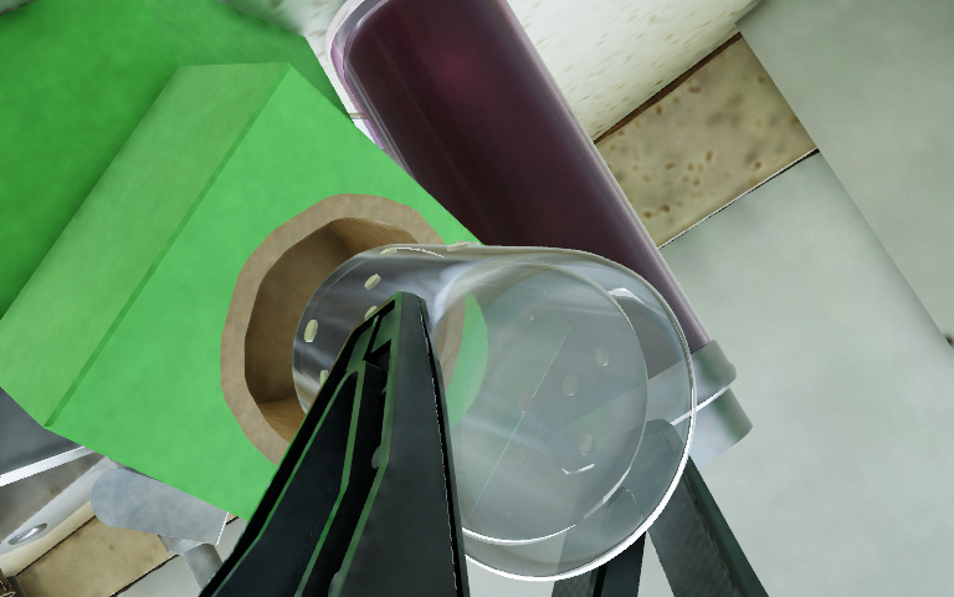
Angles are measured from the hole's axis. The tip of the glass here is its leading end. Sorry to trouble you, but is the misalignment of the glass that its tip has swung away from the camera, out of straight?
Yes
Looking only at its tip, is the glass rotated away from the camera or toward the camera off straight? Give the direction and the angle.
Away from the camera, 14°
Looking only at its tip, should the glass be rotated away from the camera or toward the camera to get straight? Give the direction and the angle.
Toward the camera, 14°
